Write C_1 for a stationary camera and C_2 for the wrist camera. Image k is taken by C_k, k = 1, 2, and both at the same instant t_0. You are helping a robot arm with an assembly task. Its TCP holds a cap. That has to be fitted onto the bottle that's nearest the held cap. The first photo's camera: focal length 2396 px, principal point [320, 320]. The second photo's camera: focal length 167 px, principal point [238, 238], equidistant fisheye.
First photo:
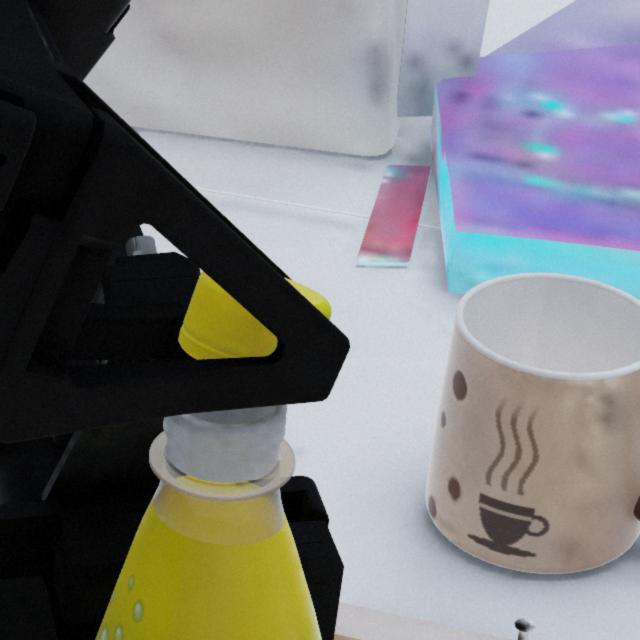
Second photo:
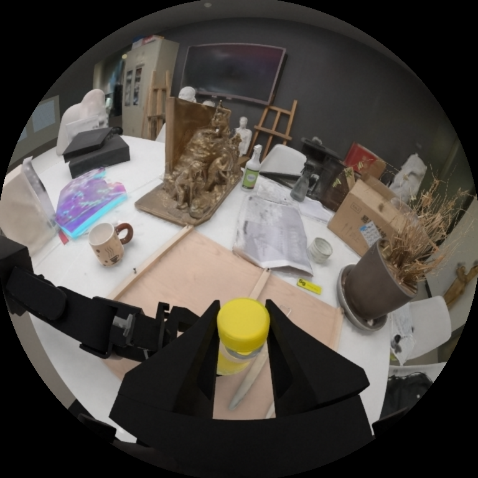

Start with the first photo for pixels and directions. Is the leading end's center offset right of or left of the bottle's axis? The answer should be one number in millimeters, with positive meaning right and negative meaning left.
3.7
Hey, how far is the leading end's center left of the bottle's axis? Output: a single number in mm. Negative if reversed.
-3.7
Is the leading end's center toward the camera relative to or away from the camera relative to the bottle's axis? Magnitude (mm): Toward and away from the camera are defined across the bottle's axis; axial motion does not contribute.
Away, 4.4 mm
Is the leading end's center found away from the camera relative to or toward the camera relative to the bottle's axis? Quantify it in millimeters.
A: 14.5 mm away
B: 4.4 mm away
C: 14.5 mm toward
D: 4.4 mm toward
B
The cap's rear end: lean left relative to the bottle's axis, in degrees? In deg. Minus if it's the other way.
-12
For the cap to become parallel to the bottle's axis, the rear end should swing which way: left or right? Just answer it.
Left
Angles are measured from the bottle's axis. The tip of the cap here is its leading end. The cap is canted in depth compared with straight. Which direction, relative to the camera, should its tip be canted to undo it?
Away from the camera
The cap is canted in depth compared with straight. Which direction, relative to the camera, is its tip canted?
Toward the camera
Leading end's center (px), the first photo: [245, 361]
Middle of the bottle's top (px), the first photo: [226, 396]
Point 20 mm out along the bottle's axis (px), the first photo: [231, 316]
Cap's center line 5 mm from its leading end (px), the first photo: [252, 340]
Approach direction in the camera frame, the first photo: [-0.07, 0.87, 0.49]
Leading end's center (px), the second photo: [243, 331]
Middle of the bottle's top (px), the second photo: [245, 339]
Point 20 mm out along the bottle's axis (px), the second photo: [254, 334]
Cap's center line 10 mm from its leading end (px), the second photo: [243, 323]
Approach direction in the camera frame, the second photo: [-0.21, 0.67, 0.71]
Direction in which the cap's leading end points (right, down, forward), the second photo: [0.01, 0.86, 0.51]
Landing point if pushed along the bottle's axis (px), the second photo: [240, 332]
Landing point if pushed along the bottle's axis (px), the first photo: [243, 387]
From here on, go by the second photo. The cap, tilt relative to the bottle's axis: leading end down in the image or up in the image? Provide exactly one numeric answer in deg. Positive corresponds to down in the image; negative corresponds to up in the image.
16
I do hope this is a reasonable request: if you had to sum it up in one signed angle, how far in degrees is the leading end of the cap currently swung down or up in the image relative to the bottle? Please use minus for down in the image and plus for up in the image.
-16°
